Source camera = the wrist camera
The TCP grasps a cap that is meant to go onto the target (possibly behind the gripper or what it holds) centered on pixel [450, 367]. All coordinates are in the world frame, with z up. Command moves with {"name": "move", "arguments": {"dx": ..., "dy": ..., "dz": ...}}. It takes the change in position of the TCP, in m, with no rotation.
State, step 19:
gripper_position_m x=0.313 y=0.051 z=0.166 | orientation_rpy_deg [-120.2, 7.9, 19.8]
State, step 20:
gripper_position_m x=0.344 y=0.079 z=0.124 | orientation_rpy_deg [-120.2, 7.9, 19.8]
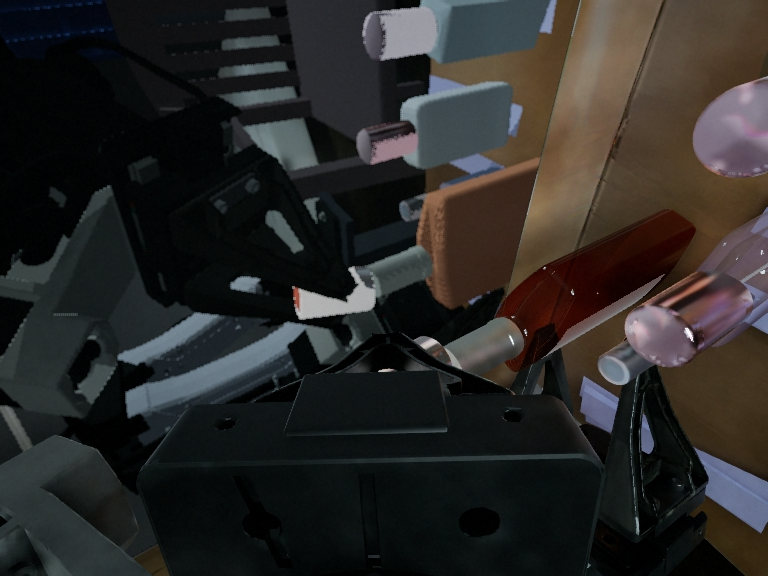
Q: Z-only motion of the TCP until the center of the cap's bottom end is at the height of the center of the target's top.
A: {"name": "move", "arguments": {"dx": 0.000, "dy": 0.000, "dz": -0.006}}

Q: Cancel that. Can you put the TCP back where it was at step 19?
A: {"name": "move", "arguments": {"dx": -0.031, "dy": -0.028, "dz": 0.042}}

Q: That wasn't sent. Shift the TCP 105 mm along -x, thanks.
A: {"name": "move", "arguments": {"dx": -0.105, "dy": 0.000, "dz": 0.000}}
